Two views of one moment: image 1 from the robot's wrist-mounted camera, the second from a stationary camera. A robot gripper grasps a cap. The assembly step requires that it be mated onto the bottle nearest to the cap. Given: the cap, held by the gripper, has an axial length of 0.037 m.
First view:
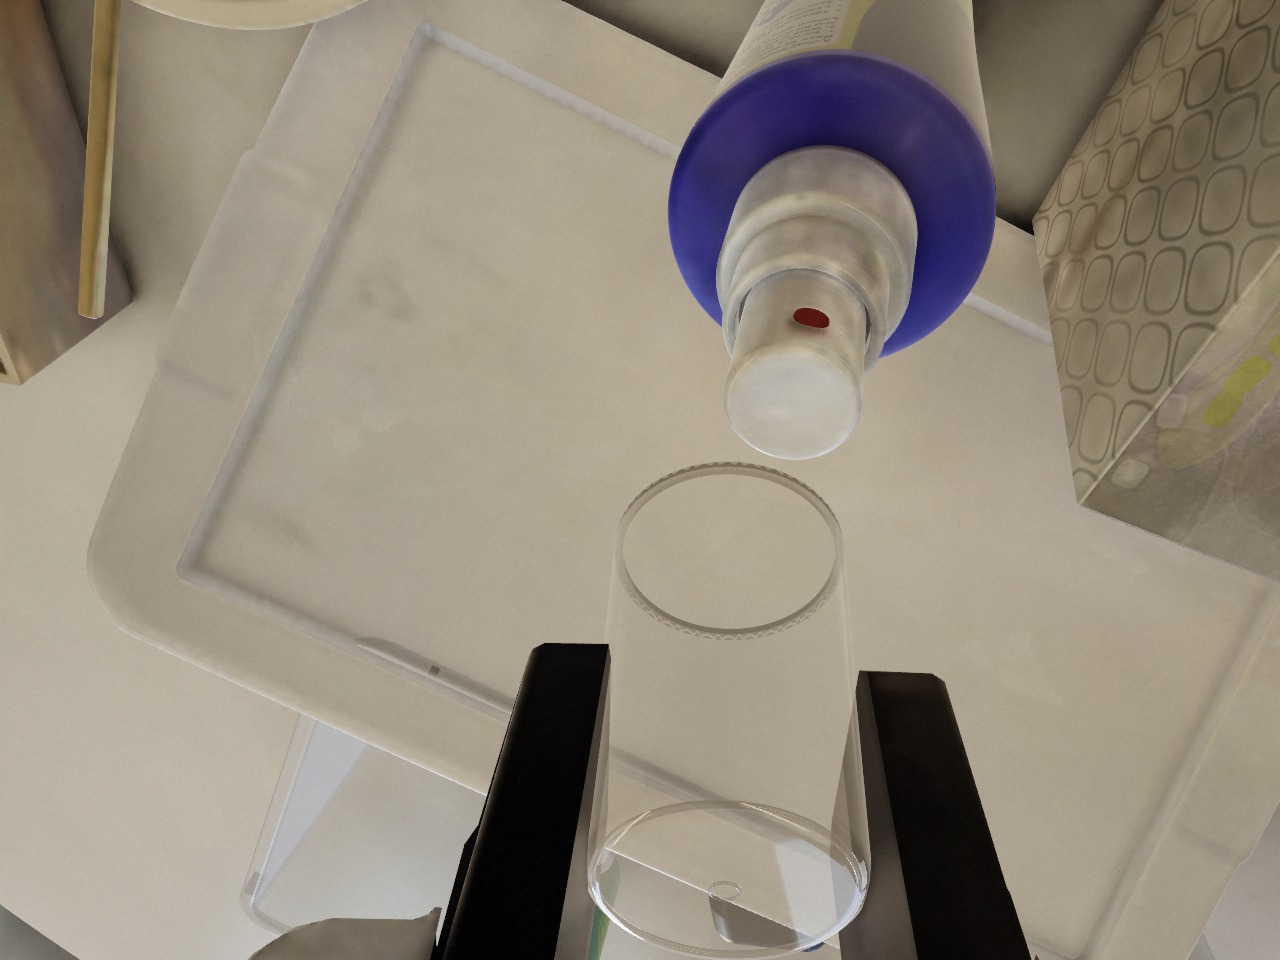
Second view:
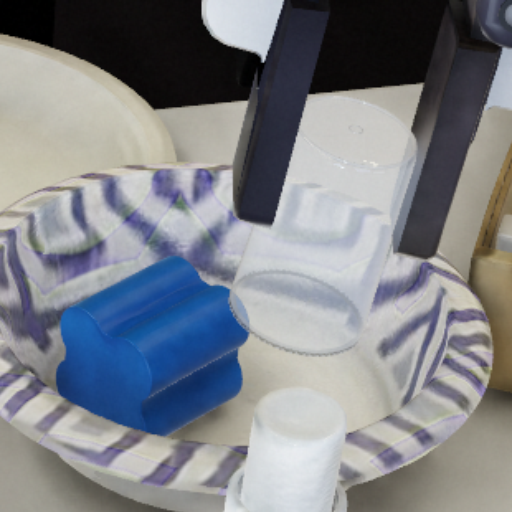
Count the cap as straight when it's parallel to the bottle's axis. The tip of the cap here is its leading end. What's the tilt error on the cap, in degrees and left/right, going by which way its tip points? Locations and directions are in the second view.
8.6° left
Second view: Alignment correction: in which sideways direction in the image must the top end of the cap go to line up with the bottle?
Left
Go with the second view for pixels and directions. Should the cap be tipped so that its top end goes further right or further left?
left
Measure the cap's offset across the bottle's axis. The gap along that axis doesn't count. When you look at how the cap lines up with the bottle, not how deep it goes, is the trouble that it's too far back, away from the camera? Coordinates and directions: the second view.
No
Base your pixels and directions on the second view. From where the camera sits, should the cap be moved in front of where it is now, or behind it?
behind
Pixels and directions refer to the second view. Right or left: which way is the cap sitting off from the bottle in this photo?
left
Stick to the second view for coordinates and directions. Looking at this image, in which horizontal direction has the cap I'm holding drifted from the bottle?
To the left.
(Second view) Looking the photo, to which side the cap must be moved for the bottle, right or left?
Right
